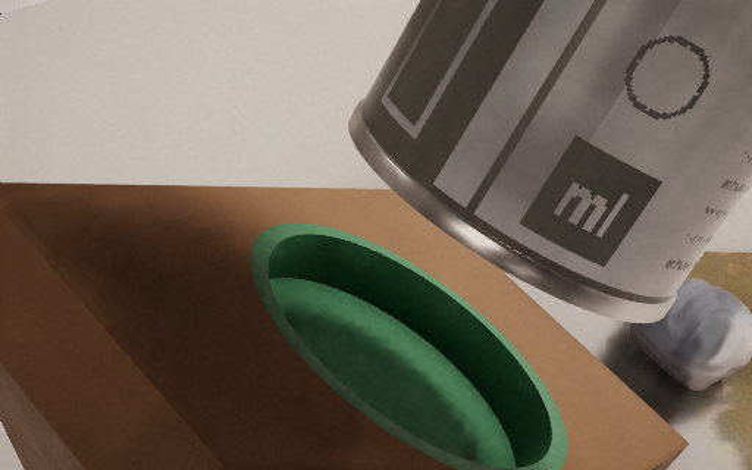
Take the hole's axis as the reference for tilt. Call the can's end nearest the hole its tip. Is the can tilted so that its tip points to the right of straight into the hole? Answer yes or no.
yes
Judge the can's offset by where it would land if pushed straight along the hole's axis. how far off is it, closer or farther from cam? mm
closer, 10.6 mm
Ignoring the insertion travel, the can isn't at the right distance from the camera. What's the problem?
It's too close to the camera.
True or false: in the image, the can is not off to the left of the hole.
False
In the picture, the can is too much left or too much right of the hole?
Too much left
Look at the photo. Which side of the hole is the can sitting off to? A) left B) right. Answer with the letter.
A
